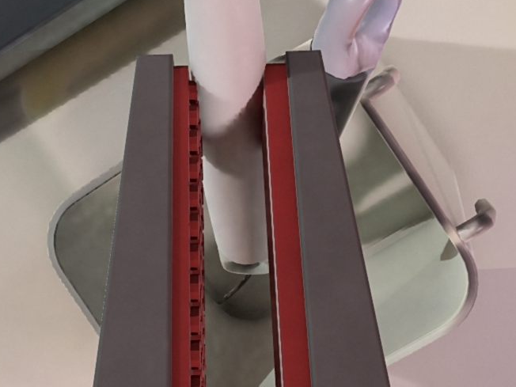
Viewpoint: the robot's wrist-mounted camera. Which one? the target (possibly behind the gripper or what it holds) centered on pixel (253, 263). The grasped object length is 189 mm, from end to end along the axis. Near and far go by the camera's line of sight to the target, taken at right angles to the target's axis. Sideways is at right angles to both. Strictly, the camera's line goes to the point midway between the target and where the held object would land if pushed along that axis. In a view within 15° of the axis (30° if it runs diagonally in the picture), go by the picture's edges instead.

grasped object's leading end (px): x=249, y=263
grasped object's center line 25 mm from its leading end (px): x=246, y=233
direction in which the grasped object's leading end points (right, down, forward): [0.01, 0.44, 0.90]
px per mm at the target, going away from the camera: 3.8
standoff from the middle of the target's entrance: 3.0 mm
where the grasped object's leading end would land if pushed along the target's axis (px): x=252, y=258
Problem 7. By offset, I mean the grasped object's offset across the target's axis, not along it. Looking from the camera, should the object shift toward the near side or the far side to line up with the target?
Far side
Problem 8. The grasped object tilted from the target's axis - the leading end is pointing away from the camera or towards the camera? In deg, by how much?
35° away
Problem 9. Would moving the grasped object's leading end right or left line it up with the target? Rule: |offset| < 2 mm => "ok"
ok
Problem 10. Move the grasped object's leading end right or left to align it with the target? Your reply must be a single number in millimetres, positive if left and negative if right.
-0.7
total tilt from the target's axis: 36°
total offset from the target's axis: 1.1 mm
